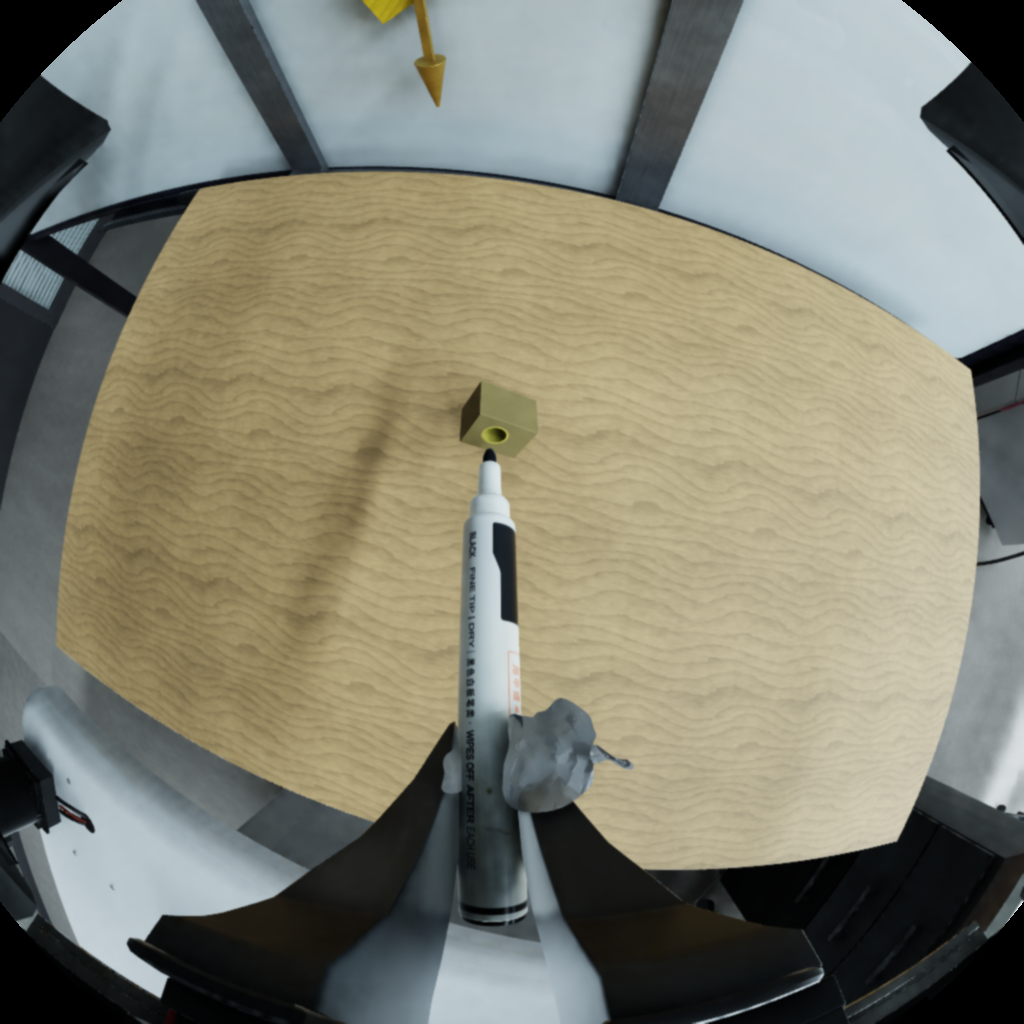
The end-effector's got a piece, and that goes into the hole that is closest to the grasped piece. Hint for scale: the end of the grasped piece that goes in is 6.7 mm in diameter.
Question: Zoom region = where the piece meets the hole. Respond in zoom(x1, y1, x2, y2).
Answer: zoom(430, 410, 560, 540)
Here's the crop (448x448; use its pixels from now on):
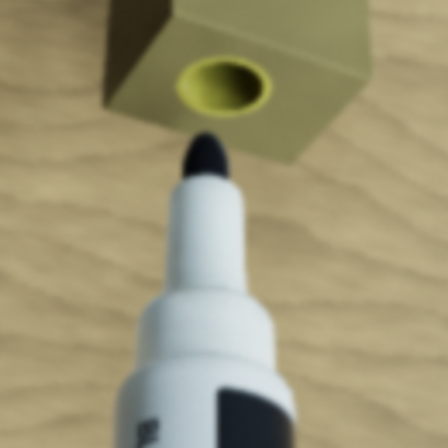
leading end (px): (206, 135)
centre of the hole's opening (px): (223, 87)
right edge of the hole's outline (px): (263, 88)
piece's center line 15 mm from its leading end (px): (204, 269)
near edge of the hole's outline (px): (224, 62)
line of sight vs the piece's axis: 50°
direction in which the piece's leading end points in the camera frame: [-0.02, -0.85, 0.53]
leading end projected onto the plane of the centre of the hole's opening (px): (207, 85)
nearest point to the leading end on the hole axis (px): (223, 137)
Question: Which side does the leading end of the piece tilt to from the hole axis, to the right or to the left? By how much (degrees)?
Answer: 0°
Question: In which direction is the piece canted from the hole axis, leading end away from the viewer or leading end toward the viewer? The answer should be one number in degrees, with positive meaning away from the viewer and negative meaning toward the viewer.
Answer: 3
